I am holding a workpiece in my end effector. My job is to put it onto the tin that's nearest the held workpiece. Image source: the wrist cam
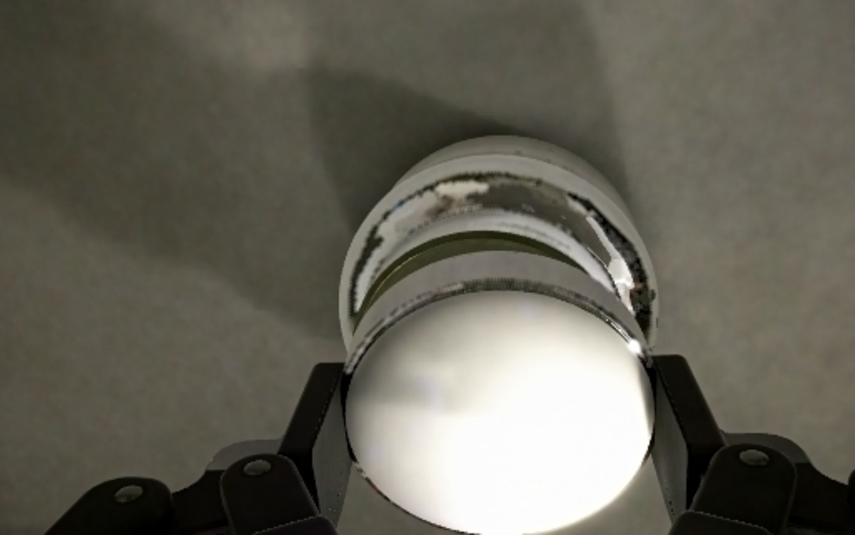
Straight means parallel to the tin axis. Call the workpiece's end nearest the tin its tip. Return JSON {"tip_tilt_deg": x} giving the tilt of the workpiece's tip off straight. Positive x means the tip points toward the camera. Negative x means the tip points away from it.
{"tip_tilt_deg": 8}

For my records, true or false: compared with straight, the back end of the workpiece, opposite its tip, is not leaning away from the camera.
False
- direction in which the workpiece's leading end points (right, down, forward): [0.04, -0.48, 0.88]
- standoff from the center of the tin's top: 8.5 mm
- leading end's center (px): (496, 385)
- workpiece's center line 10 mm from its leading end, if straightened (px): (493, 408)
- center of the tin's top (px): (485, 364)
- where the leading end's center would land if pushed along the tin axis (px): (499, 366)
